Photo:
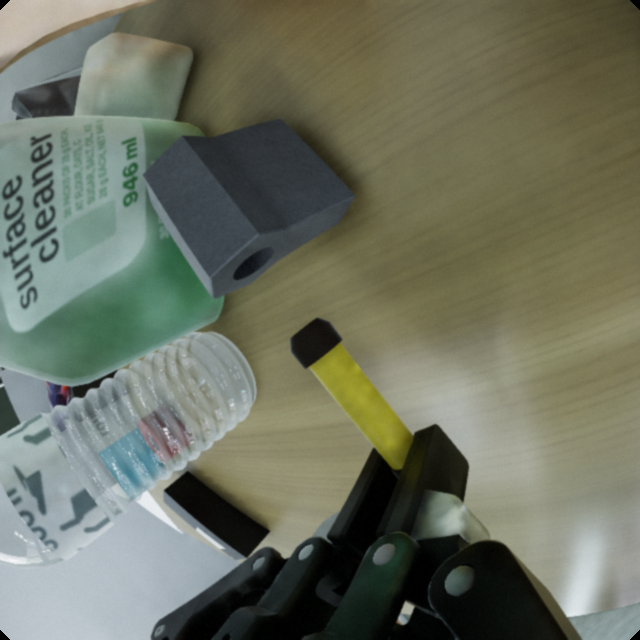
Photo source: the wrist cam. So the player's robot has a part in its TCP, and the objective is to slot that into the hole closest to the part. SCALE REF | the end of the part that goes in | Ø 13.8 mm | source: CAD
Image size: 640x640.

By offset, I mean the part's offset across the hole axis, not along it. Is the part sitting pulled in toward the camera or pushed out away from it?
Pulled in toward the camera, 4.0 mm.

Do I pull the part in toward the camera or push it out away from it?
Push it out away from the camera, 4.0 mm.
